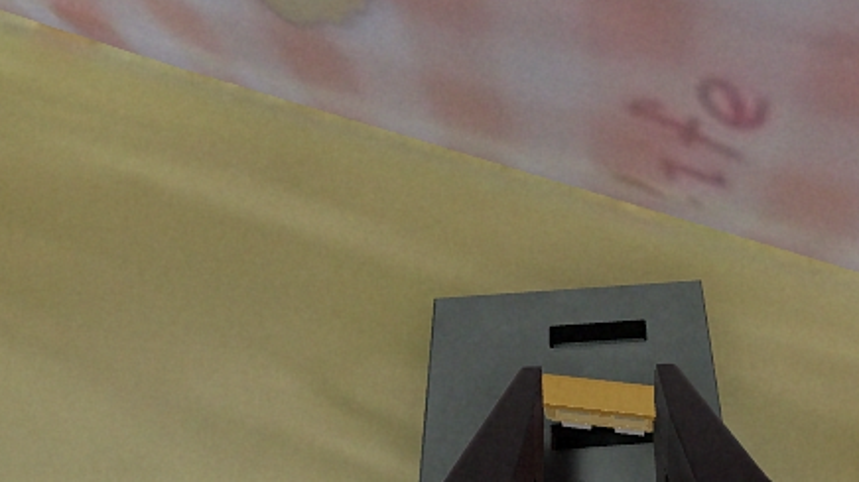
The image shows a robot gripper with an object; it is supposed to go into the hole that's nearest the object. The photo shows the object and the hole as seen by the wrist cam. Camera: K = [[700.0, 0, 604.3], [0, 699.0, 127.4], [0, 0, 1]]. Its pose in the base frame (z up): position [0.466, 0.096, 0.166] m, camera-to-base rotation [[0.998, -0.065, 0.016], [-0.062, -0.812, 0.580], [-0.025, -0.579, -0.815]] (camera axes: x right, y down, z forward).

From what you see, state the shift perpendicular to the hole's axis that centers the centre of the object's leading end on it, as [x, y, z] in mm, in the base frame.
[-0.1, 0.7, 0.0]

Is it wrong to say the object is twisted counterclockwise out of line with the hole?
Yes

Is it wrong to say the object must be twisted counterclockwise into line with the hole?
No

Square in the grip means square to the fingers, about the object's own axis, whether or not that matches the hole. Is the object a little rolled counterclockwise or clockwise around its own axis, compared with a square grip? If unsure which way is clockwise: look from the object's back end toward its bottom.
clockwise

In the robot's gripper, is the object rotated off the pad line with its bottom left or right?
right

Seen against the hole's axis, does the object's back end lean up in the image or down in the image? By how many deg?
3.3 deg up

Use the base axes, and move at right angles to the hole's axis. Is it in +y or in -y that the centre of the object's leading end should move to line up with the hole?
+y

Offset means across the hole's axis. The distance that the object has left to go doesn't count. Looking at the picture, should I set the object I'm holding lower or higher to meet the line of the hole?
higher

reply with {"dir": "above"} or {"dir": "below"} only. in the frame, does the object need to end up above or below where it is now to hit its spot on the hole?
{"dir": "above"}

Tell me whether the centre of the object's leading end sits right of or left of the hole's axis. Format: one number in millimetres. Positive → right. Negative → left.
0.2

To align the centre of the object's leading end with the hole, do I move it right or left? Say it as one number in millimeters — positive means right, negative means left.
-0.2

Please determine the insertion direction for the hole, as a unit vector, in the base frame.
[0.00, 0.00, -1.00]

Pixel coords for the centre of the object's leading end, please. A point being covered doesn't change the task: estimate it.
[603, 429]

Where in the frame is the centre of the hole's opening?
[603, 433]

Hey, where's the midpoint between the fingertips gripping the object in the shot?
[598, 397]

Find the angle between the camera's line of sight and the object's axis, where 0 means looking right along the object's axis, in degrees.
15.5

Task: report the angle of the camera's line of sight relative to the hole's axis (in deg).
11.9

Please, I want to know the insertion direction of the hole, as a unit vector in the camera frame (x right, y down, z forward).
[0.02, 0.58, 0.81]

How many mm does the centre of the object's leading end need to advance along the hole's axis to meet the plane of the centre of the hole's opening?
Hard to tell from nearly end-on: about 3 to 18 mm. A look from the side would help.

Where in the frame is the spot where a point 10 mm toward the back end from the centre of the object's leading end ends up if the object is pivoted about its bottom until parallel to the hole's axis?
[601, 414]

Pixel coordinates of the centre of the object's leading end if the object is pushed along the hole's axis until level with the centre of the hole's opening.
[604, 437]
